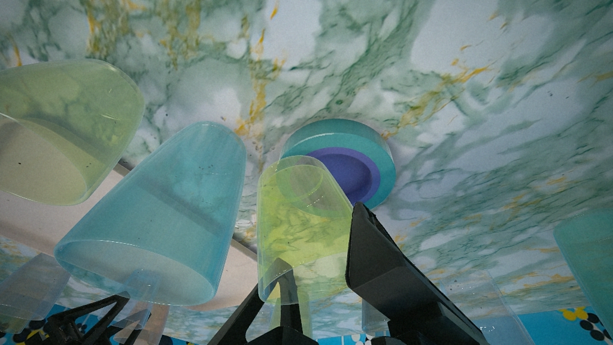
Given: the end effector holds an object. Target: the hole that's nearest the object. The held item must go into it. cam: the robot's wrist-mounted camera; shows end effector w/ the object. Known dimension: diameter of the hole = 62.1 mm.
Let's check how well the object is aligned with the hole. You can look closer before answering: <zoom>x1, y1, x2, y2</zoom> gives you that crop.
<zoom>150, 45, 450, 345</zoom>
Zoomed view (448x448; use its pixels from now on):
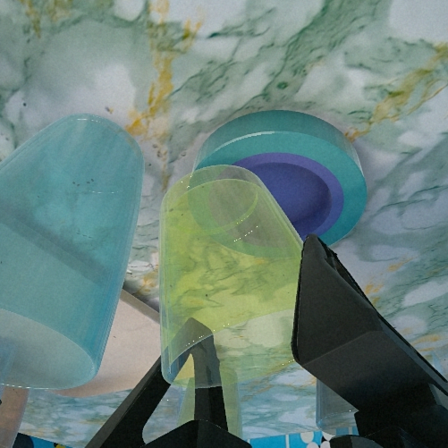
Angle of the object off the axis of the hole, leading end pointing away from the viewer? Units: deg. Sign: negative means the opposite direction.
-4.6
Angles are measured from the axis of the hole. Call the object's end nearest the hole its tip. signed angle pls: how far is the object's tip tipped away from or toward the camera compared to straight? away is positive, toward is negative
-4.6°
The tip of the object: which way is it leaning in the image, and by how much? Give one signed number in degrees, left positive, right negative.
20.0°
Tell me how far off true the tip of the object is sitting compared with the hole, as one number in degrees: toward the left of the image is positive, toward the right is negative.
20.0°
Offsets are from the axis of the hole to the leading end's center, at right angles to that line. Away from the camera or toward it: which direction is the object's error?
Toward the camera.
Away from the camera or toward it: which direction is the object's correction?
Away from the camera.
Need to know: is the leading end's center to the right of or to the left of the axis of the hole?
left
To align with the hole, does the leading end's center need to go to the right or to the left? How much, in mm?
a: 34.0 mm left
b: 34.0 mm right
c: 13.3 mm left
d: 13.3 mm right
b
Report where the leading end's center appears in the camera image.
(212, 201)
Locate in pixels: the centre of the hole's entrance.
(274, 205)
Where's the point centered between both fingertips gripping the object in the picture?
(253, 290)
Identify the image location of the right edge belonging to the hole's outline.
(330, 210)
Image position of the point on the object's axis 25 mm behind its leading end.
(224, 239)
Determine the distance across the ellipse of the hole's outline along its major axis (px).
112
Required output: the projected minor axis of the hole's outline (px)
78
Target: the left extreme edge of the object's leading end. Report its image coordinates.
(160, 211)
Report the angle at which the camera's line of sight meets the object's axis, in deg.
50.7
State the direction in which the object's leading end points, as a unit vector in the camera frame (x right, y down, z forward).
[-0.27, -0.72, 0.64]
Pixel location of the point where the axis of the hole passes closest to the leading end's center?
(275, 218)
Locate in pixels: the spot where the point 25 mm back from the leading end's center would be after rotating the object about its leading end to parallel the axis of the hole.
(206, 238)
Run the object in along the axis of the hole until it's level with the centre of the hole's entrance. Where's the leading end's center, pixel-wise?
(214, 189)
